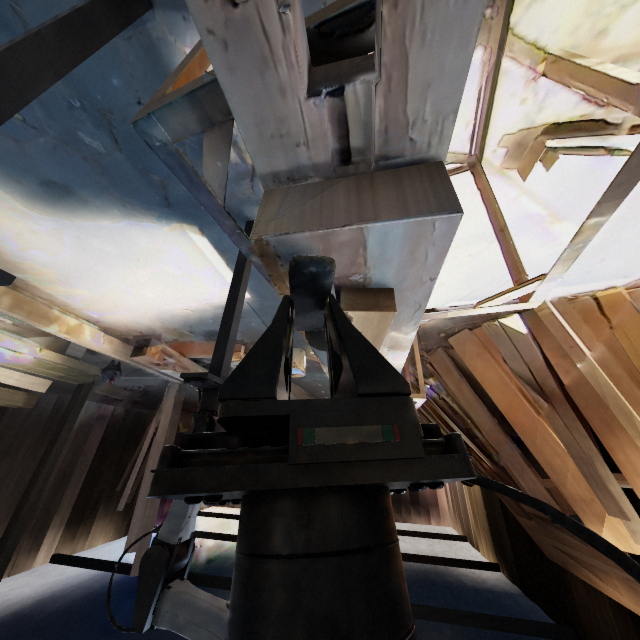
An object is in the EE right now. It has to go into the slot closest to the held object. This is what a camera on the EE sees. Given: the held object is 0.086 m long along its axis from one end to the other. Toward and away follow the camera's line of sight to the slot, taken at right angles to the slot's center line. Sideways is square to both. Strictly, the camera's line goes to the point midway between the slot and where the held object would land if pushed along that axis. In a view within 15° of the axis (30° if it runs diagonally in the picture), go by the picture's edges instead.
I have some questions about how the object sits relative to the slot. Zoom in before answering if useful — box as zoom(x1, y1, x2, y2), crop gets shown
zoom(220, 210, 360, 350)
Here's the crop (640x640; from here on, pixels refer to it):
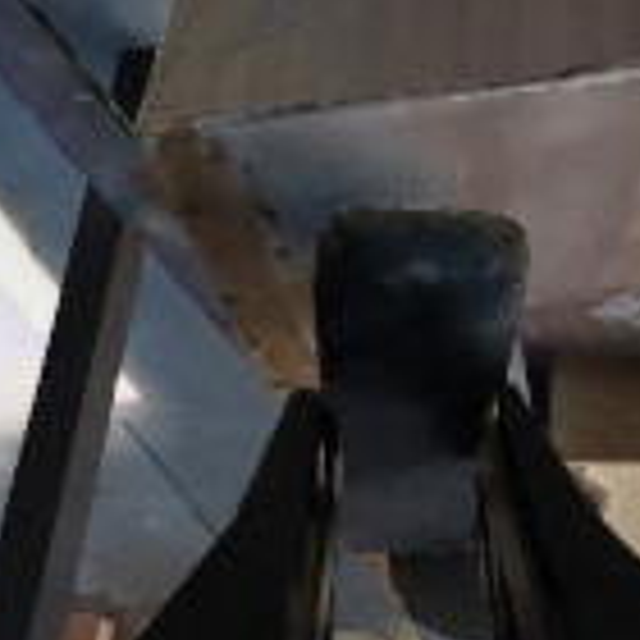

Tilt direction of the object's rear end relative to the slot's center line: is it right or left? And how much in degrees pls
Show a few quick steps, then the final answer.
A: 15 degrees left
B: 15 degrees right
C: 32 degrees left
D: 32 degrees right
Leading end at [402, 550]
50 mm back along its center line: [412, 392]
If it were straight, that would be at [305, 391]
The difference has a component of 94.4 px right
At about 7.45 px/mm, that's 94.4 / 7.45 = 12.7 mm
Its rear end leans asin(12.7 / 50) = 15° that way, so its leading end points left
Final answer: B

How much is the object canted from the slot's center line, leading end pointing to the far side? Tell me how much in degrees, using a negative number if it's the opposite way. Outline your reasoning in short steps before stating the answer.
Leading end at [402, 550]
50 mm back along its center line: [412, 392]
If it were straight, that would be at [305, 391]
The difference has a component of 41.0 px to the near side
At about 5.88 px/mm, that's 41.0 / 5.88 = 7.0 mm
Its rear end leans asin(7.0 / 50) = 8° that way, so its leading end points to the far side
Final answer: +8

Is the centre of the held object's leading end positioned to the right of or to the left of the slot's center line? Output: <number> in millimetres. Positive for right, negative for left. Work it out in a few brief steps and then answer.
Leading end at [402, 550], slot at [493, 541]
Gap along the axis ≈ 3.9 mm
Pushed straight in, it lands at [408, 560]
Its miss has a component of 83.6 px left
Scale that way ≈ 5.7 px/mm
Offset = 83.6 / 5.7 = 14.7 mm
Final answer: -14.7

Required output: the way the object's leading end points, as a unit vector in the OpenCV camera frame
[-0.07, 0.46, 0.89]

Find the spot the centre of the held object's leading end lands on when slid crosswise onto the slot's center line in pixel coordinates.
[489, 531]
